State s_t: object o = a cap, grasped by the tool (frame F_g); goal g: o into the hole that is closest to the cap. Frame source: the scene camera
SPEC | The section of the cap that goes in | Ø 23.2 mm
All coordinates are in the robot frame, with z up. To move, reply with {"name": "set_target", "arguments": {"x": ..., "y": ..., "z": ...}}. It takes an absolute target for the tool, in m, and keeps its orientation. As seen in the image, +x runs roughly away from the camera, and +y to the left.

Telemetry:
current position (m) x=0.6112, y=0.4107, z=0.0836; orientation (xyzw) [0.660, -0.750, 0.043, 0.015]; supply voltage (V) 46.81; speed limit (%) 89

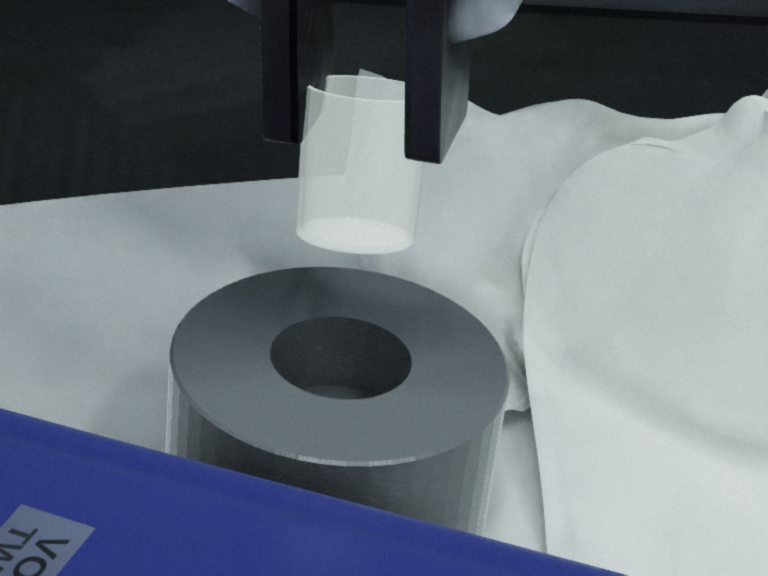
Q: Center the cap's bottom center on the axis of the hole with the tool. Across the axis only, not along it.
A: {"name": "set_target", "arguments": {"x": 0.6110, "y": 0.4109, "z": 0.0836}}
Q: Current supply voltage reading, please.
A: 46.81 V
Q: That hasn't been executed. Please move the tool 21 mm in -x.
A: {"name": "set_target", "arguments": {"x": 0.5902, "y": 0.4107, "z": 0.0836}}
